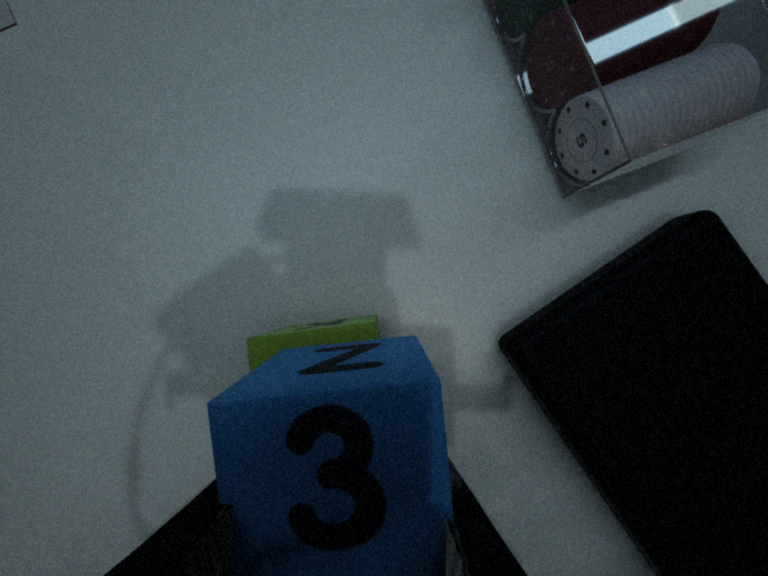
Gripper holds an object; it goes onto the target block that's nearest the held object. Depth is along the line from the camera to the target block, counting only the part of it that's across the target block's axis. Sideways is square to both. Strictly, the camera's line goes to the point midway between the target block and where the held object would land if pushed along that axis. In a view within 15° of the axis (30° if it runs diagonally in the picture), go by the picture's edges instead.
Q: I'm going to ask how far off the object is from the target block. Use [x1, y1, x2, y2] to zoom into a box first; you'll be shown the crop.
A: [180, 160, 570, 550]
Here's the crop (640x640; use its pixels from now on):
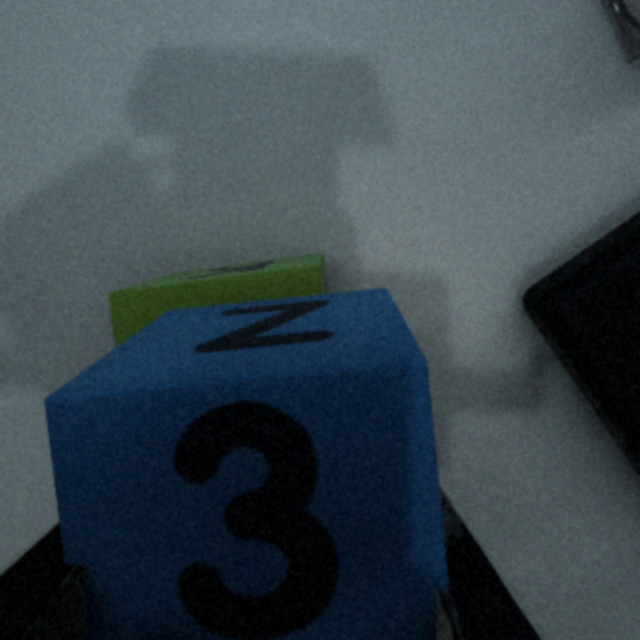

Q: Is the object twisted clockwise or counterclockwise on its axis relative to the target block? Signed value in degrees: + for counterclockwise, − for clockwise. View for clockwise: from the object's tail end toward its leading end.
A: -1.7

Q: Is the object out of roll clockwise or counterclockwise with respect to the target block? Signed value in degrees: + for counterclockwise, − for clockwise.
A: -1.7

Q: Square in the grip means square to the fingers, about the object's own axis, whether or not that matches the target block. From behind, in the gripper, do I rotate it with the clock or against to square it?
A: with

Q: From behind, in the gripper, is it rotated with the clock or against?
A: against

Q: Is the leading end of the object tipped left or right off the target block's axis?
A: Left

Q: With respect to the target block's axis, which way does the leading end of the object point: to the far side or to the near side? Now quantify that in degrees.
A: 2.9° to the near side

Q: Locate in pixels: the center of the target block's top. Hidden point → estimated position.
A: (226, 382)

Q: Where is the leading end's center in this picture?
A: (289, 408)

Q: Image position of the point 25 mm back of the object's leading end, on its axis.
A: (277, 466)

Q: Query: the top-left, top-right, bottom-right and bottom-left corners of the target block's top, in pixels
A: (106, 292), (319, 263), (347, 474), (132, 503)

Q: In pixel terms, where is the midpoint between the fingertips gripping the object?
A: (285, 464)

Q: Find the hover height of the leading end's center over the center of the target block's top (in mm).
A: 6.2

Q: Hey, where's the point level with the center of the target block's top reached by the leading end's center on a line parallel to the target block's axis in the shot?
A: (291, 398)

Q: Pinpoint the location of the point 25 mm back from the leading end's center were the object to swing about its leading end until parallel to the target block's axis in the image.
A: (276, 458)
